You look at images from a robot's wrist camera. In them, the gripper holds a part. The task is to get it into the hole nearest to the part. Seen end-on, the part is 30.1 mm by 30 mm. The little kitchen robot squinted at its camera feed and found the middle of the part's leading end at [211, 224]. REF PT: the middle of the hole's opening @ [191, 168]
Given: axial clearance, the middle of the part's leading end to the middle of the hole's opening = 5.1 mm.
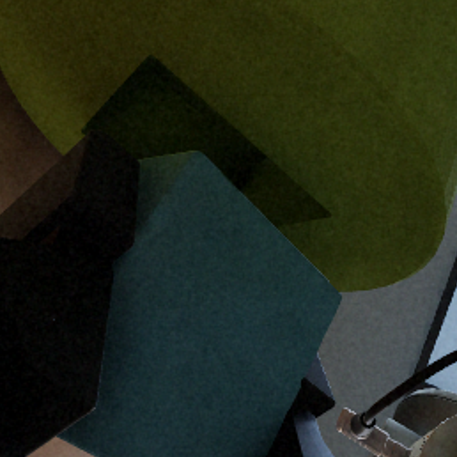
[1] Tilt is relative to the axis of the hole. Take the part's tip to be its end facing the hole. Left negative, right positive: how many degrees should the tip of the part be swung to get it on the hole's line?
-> -3°
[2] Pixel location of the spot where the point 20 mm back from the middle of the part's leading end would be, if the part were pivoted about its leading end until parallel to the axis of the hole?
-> [139, 350]
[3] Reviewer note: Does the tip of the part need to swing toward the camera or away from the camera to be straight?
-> The tip needs to swing 4° away from the camera.
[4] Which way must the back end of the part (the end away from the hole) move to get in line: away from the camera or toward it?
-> Toward it
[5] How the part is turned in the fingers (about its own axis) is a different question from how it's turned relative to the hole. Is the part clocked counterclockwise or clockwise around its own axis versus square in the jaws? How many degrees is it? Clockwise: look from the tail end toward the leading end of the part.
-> 0°
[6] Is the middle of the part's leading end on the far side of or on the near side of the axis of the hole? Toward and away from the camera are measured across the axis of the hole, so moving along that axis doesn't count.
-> Far side
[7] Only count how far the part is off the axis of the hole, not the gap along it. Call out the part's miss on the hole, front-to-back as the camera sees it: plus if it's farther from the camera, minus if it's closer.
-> +2.2 mm
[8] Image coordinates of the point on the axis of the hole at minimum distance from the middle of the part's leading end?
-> [174, 195]
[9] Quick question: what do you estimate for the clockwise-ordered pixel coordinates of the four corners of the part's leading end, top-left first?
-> [98, 164], [199, 147], [346, 296], [218, 268]
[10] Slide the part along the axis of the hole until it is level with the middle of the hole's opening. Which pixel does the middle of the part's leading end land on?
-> [227, 197]
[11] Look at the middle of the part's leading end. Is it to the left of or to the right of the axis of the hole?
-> Right
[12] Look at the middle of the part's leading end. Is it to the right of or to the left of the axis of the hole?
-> Right
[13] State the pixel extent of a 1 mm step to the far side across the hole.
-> 3.0
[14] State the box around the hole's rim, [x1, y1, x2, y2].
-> [79, 52, 334, 237]
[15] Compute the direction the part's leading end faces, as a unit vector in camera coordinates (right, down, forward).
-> [0.51, -0.77, 0.38]
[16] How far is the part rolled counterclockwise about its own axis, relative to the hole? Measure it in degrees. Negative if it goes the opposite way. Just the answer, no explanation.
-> -9
